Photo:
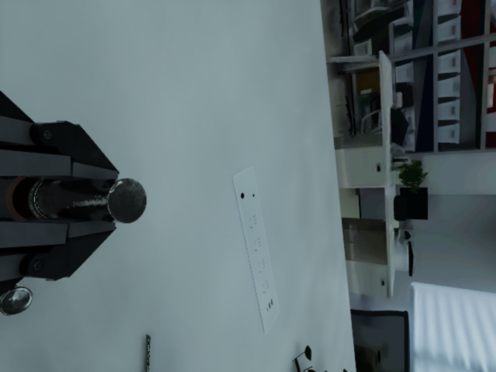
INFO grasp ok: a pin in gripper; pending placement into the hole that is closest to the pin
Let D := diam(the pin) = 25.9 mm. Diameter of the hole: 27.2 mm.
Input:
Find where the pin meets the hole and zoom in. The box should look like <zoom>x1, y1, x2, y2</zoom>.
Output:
<zoom>0, 90, 180, 270</zoom>
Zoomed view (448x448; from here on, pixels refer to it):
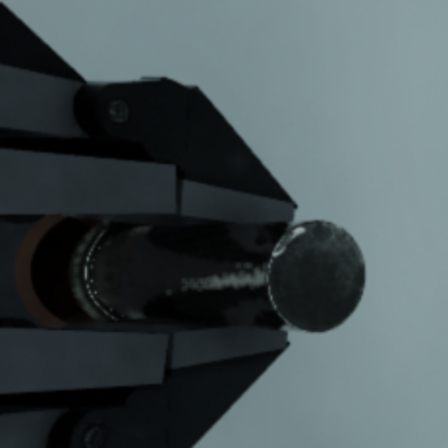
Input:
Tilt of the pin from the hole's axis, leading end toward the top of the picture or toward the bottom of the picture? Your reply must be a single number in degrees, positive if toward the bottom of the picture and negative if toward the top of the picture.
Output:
0
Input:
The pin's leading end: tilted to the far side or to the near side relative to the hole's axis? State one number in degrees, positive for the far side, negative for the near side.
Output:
-1
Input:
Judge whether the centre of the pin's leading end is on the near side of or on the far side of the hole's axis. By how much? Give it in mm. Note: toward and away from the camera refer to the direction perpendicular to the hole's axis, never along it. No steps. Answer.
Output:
far side, 2 mm
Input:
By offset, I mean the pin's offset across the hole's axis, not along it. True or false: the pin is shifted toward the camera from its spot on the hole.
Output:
False
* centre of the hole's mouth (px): (105,268)
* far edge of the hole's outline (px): (169,270)
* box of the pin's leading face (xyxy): [66, 213, 195, 329]
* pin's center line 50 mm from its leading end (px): (270,275)
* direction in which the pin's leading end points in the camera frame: [-0.86, 0.01, 0.51]
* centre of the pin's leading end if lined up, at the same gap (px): (124,269)
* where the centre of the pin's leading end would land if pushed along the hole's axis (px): (116,270)
